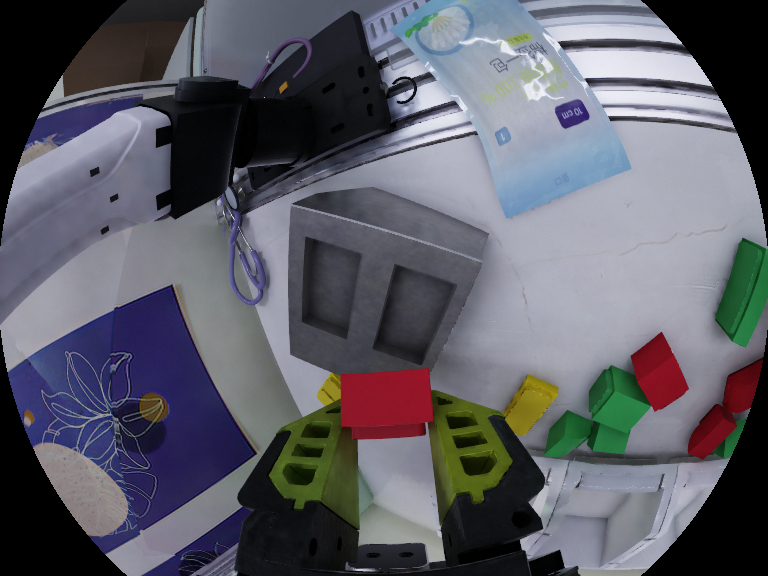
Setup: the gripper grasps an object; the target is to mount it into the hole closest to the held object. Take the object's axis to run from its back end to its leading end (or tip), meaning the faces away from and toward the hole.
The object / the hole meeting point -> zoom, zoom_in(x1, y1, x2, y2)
zoom_in(240, 220, 550, 530)
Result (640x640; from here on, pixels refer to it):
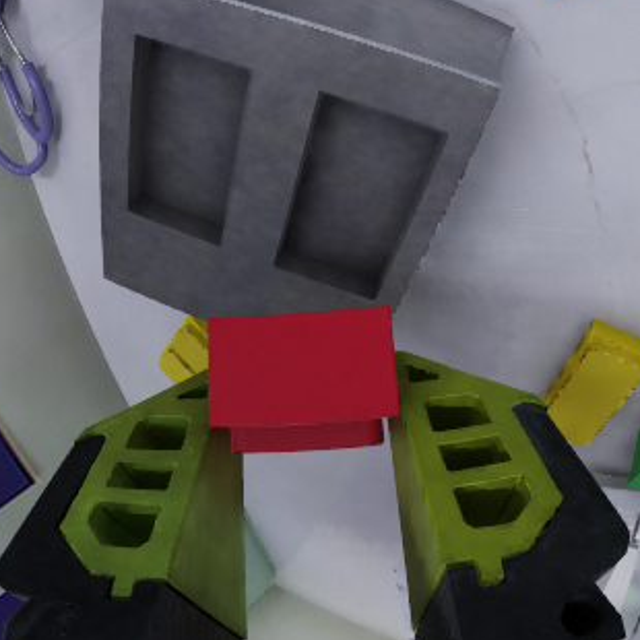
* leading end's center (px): x=308, y=340
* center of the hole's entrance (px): x=350, y=208
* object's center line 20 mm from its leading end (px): x=314, y=426
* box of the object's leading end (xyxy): [206, 305, 389, 360]
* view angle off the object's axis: 81.3 deg
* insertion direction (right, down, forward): [0.27, -0.49, 0.83]
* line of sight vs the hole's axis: 38.4 deg
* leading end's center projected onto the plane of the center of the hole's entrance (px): x=351, y=209
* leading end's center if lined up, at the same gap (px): x=307, y=340
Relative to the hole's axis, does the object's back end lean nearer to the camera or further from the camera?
further
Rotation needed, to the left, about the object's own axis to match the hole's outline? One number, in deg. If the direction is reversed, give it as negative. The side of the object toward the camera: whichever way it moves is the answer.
-13.6
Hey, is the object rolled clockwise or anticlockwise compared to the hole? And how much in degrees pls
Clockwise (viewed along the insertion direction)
anticlockwise, 13.6 deg
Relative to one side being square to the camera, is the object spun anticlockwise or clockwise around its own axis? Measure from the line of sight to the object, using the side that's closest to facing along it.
anticlockwise
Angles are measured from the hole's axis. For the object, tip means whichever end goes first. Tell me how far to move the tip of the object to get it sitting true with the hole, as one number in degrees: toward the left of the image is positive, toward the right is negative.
-21.7°
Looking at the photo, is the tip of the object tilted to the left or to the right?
To the left.
